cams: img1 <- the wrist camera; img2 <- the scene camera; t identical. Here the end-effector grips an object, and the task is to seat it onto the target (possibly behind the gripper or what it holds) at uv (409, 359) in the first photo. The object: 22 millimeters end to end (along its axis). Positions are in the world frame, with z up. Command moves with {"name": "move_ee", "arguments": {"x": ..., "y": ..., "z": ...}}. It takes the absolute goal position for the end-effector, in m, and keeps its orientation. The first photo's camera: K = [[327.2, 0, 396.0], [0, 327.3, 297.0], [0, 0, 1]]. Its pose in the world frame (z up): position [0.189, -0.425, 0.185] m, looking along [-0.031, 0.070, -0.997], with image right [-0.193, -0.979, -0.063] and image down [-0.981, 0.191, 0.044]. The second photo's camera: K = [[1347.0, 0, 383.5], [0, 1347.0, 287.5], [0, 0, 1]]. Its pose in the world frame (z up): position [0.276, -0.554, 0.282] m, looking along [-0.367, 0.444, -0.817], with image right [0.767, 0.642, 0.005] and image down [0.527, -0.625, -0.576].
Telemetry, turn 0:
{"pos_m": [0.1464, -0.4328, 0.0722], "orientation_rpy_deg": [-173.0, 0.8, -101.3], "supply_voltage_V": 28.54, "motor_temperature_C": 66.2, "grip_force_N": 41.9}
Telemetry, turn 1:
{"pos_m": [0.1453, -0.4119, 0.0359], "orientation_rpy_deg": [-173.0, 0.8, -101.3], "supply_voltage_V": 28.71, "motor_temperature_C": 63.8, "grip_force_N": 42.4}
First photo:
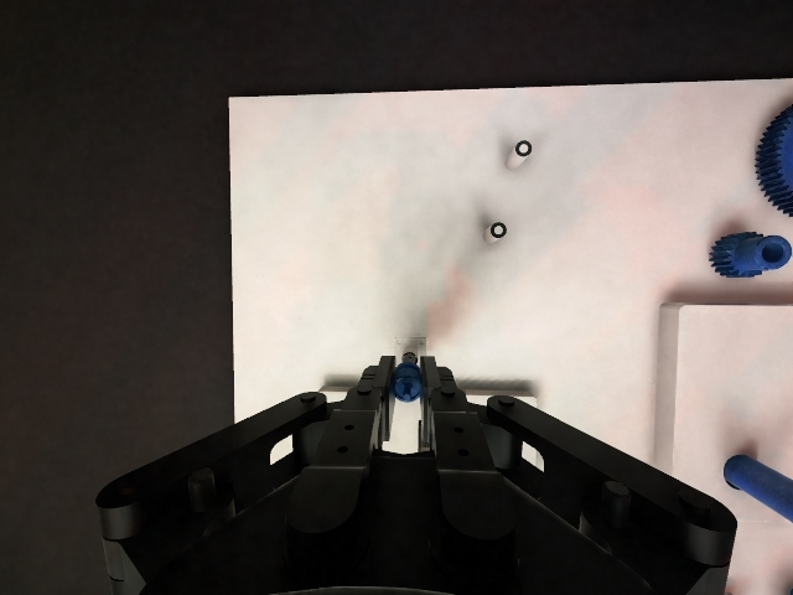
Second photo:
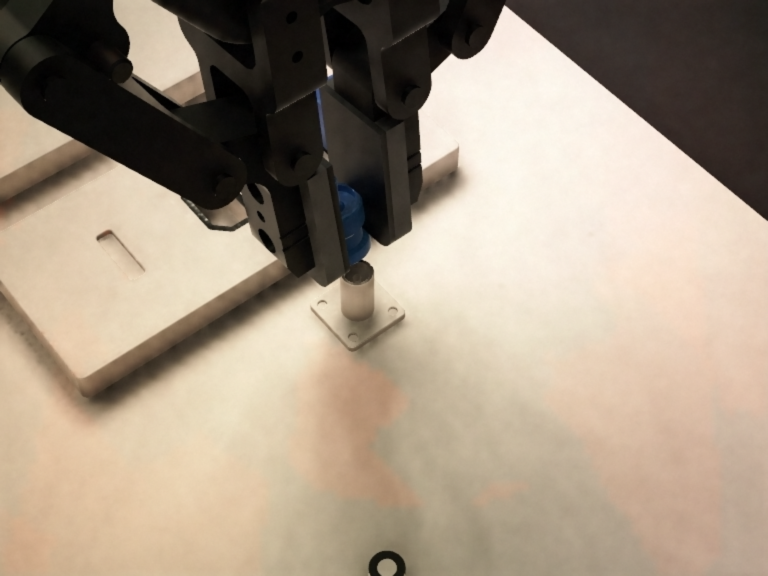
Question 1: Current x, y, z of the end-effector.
[0.1453, -0.4119, 0.0359]
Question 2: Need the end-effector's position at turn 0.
[0.1464, -0.4328, 0.0722]
